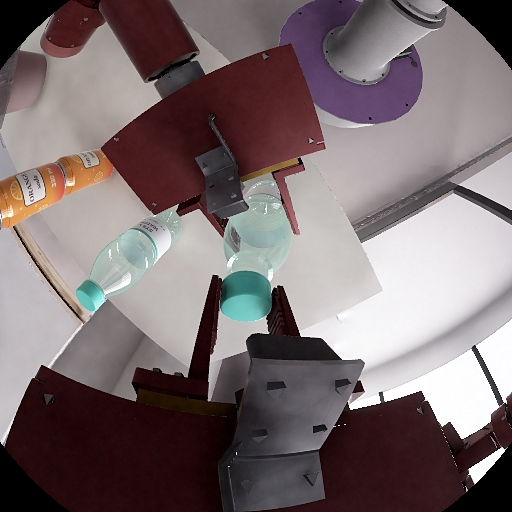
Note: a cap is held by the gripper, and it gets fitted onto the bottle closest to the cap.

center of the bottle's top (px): (249, 271)
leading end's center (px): (245, 288)
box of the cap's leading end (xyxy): [220, 270, 270, 303]
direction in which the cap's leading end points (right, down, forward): [-0.03, -0.66, 0.75]
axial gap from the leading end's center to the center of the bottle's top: 16.0 mm
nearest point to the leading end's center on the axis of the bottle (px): (246, 285)
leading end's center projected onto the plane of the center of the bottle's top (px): (249, 274)
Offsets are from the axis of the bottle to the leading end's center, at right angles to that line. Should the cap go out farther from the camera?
No
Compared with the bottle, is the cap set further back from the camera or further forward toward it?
Further back
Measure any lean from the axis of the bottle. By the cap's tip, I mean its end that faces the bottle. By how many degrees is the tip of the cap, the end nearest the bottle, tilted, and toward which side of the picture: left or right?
11° to the left
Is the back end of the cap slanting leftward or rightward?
It slants rightward.
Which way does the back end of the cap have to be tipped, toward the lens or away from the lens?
Toward the lens
